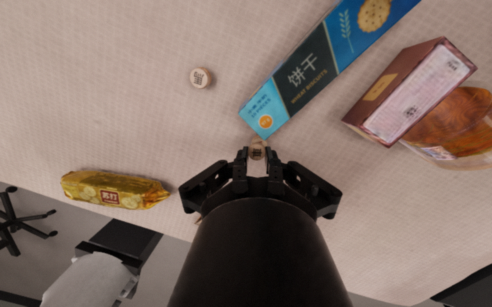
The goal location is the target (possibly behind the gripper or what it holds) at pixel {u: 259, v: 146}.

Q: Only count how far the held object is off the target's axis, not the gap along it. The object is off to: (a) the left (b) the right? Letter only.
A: a

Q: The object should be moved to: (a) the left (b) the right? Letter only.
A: b

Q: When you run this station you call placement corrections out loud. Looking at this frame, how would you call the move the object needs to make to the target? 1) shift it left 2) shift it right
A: 2
